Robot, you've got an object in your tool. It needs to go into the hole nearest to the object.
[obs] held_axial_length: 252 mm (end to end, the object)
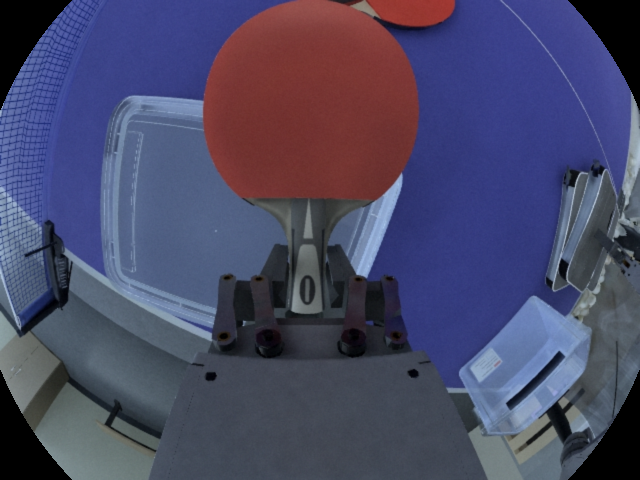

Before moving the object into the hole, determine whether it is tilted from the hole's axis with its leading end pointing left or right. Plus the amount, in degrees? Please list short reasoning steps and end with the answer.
Leading end at [307, 305]
50 mm back along its center line: [307, 257]
If it were straight, that would be at [307, 256]
The difference has a component of 0.3 px right
At about 1.23 px/mm, that's 0.3 / 1.23 = 0.2 mm
Its rear end leans asin(0.2 / 50) = 0° that way
Answer: 0°
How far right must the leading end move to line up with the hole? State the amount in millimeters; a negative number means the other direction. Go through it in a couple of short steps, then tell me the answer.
Leading end at [307, 305], hole at [304, 314]
Gap along the axis ≈ 9.5 mm
Pushed straight in, it lands at [307, 313]
Its miss has a component of 2.7 px right
Scale that way ≈ 1.07 px/mm
Offset = 2.7 / 1.07 = 2.5 mm
Answer: -2.5
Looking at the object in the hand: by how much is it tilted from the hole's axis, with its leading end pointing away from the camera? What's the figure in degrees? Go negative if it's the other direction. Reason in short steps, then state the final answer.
If it were straight, the object would be seen about 54° from end-on
It's seen about 51° from end-on
Its rear end leans 54 - 51 = 3° towards the camera, so its leading end points away from the camera
Answer: 3
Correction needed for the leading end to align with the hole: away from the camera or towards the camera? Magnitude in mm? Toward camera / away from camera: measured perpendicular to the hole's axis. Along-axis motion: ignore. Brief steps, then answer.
Leading end at [307, 305], hole at [304, 314]
Gap along the axis ≈ 9.5 mm
Pushed straight in, it lands at [307, 313]
Its miss has a component of 1.0 px away from the camera
Scale that way ≈ 0.65 px/mm
Offset = 1.0 / 0.65 = 1.5 mm
Answer: 1.5 mm towards
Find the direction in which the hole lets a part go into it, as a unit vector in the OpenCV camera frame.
[-0.03, 0.94, 0.34]
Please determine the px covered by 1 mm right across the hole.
1.1
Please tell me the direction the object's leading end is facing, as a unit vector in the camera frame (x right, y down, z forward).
[-0.04, 0.92, 0.40]
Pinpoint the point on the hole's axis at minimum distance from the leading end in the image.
[304, 306]
